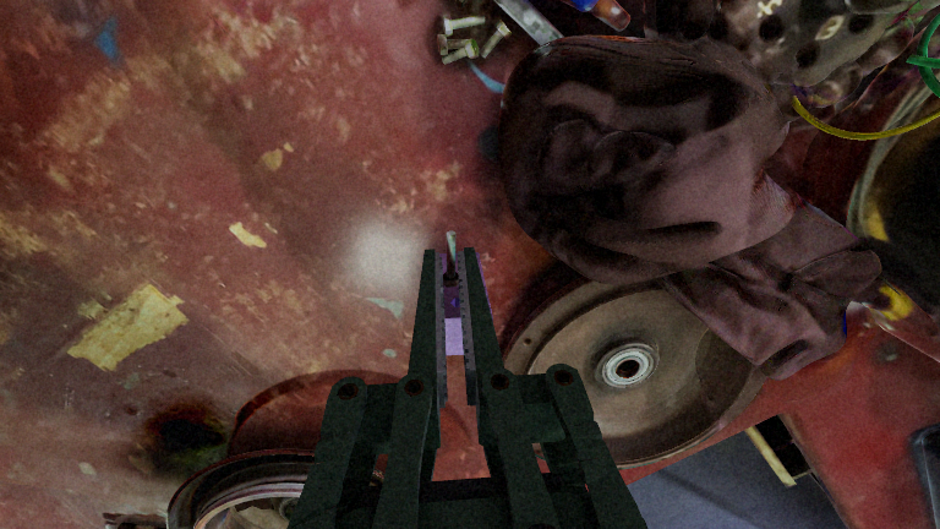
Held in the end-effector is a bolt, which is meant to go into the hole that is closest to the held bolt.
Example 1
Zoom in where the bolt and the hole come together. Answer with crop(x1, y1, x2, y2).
crop(400, 210, 550, 360)
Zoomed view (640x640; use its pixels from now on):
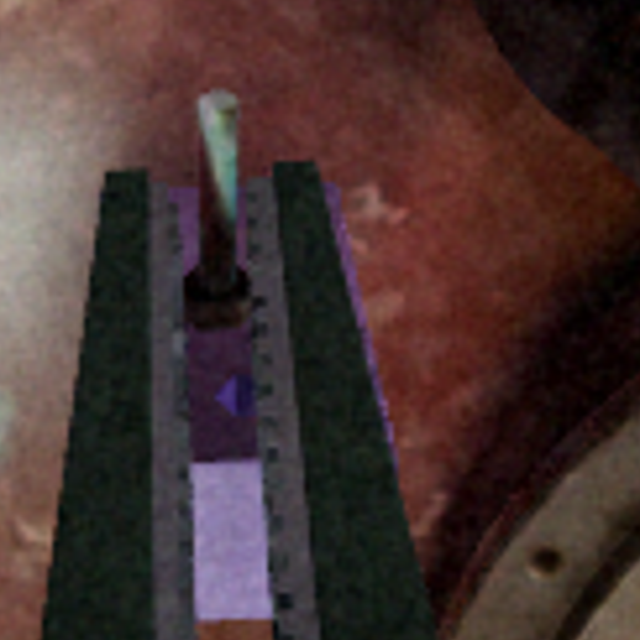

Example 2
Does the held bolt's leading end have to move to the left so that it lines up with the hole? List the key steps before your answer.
Leading end at (217, 311), hole at (258, 395)
Gap along the axis ≈ 15.1 mm
Pushed straight in, it lands at (220, 423)
Its miss has a component of 38.8 px to the left
Scale that way ≈ 8.62 px/mm
Offset = 38.8 / 8.62 = 4.5 mm
So: no

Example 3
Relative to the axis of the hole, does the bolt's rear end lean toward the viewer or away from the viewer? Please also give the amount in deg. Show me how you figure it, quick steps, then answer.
Leading end at (217, 311)
20 mm back along its center line: (212, 157)
If it were straight, that would be at (212, 149)
The difference has a component of 7.2 px toward the viewer
At about 4.08 px/mm, that's 7.2 / 4.08 = 1.8 mm
Its rear end leans asin(1.8 / 20) = 5° that way, so its leading end points away from the viewer
So: 5° toward

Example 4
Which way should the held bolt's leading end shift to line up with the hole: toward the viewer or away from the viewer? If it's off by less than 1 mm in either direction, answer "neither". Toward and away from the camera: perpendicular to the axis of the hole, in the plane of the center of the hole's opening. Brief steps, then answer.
Leading end at (217, 311), hole at (258, 395)
Gap along the axis ≈ 15.1 mm
Pushed straight in, it lands at (220, 423)
Its miss has a component of 28.0 px toward the viewer
Scale that way ≈ 4.76 px/mm
Offset = 28.0 / 4.76 = 5.9 mm
So: away
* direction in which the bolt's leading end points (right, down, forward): [0.00, 0.84, 0.55]
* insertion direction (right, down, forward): [0.00, 0.88, 0.47]
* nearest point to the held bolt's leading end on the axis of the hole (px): (256, 284)
